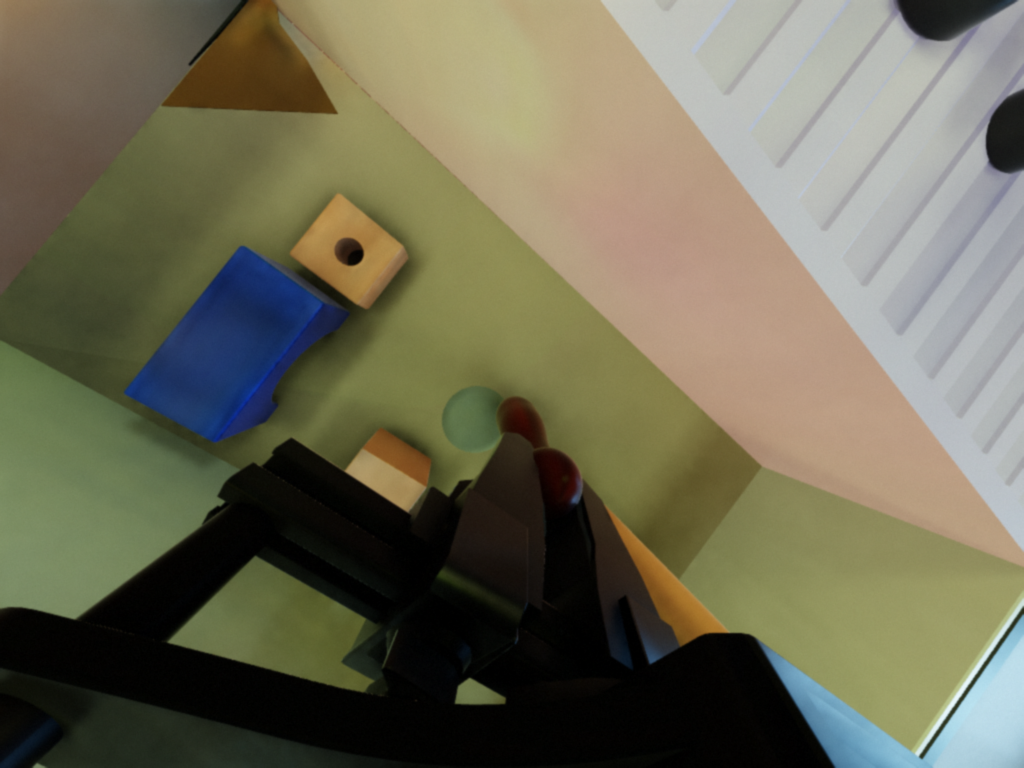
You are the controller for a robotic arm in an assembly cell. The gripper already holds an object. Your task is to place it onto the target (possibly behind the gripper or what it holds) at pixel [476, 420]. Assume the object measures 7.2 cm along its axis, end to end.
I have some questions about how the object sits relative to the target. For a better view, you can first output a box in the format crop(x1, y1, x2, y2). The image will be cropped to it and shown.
crop(380, 290, 620, 530)
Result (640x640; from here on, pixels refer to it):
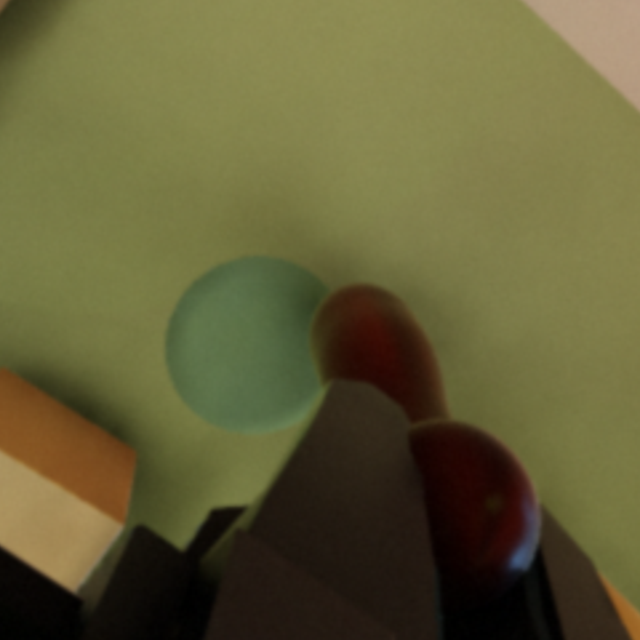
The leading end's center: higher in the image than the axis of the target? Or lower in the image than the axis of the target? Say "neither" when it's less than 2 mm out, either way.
Higher
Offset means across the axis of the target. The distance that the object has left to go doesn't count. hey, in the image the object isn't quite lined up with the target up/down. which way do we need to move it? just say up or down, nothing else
down
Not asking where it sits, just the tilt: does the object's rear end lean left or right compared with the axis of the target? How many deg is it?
Left, 4°
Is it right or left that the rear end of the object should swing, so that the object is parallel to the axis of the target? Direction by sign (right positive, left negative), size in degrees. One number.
4
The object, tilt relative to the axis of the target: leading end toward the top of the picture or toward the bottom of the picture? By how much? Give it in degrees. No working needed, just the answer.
Up, 4°
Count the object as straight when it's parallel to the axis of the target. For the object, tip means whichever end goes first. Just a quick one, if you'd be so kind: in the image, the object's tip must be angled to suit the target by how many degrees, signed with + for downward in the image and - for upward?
+4°
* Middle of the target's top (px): (258, 346)
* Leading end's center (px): (358, 328)
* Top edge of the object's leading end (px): (358, 280)
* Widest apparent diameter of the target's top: 184 px
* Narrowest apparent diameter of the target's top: 175 px
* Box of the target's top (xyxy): [165, 256, 347, 434]
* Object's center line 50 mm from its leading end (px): (421, 455)
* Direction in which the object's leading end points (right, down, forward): [-0.14, -0.20, 0.97]
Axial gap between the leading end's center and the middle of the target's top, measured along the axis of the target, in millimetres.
Hard to tell when looking along the axis: about 5 to 21 mm. A look from the side would settle it.
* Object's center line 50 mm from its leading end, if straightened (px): (449, 423)
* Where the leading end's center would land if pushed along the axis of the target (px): (346, 315)
